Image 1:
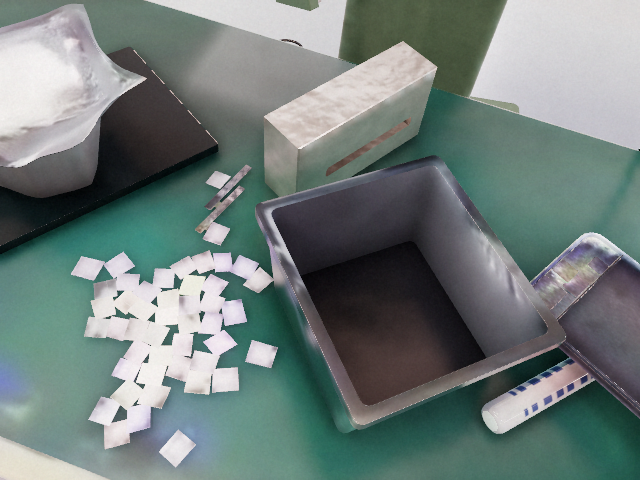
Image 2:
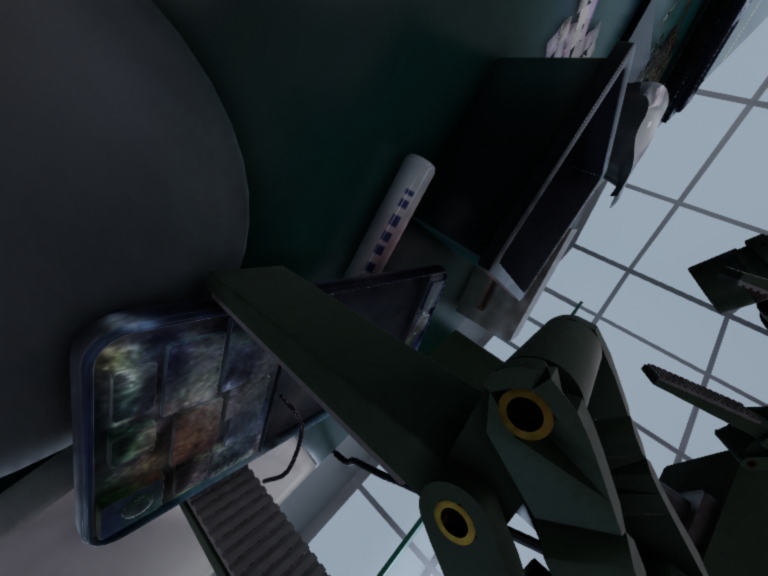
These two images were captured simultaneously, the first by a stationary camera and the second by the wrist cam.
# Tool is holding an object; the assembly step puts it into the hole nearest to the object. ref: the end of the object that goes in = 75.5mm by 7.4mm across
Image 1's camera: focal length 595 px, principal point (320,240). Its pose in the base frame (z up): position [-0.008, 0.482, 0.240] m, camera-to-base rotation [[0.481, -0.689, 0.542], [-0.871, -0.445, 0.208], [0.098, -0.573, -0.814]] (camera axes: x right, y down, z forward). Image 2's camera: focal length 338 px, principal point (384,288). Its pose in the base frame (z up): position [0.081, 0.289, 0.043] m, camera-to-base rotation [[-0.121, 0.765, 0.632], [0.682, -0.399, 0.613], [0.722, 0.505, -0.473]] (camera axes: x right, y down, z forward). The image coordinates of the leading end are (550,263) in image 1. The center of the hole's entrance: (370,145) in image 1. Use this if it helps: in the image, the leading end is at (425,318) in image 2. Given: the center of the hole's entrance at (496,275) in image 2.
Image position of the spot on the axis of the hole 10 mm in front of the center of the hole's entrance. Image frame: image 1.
(380,155)

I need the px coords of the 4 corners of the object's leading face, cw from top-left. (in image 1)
(516,293), (587,229), (581,236), (512,299)

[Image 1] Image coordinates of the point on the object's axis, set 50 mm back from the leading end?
(626,324)

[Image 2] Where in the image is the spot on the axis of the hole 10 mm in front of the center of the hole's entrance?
(492,276)

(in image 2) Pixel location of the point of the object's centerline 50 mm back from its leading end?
(378,337)

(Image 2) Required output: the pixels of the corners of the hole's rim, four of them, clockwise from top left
(511,235), (519,239), (483,311), (475,307)

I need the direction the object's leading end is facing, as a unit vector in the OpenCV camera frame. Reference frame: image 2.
[0.59, -0.12, 0.80]

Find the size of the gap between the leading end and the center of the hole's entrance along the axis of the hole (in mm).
132 mm

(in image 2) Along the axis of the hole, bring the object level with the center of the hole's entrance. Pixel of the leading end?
(495,293)

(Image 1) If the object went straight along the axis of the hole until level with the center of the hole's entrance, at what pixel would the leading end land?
(389,127)

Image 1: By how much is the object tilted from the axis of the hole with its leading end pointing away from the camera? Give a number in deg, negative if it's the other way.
0

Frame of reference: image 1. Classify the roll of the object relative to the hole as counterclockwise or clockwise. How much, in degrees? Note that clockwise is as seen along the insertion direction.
counterclockwise, 1°

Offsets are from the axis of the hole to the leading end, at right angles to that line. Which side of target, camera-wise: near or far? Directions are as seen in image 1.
Far.

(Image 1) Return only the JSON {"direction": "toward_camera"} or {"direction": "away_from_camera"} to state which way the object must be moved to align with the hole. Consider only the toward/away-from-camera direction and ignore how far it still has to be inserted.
{"direction": "toward_camera"}

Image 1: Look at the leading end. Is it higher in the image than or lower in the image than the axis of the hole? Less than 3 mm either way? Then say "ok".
higher

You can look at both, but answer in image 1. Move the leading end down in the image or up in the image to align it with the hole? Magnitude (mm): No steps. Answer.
down, 17 mm
